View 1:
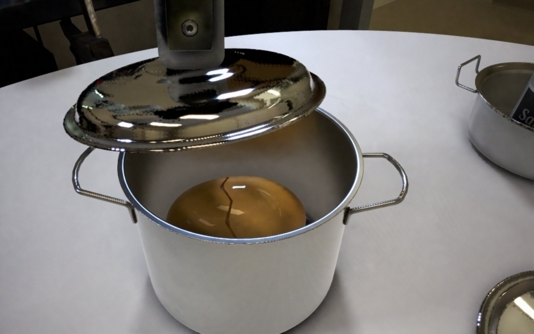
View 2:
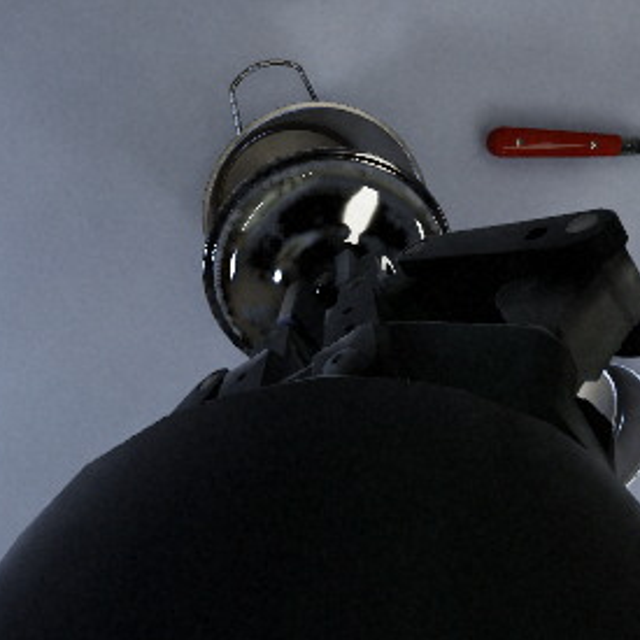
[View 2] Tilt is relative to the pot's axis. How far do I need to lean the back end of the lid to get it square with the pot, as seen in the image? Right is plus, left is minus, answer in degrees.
8°
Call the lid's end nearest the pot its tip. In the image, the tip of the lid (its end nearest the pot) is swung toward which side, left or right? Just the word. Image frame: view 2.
right
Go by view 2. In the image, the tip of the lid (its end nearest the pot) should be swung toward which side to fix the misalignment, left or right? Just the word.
left
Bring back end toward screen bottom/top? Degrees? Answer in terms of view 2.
Toward screen top, 11°
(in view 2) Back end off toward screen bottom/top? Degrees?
Toward screen bottom, 11°
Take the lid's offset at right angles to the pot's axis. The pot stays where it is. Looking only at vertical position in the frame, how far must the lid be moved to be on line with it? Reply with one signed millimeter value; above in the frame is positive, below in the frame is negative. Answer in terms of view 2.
+18.4 mm
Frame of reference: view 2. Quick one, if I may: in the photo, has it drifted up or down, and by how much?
Down, 18.4 mm
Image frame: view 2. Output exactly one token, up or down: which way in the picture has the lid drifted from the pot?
down
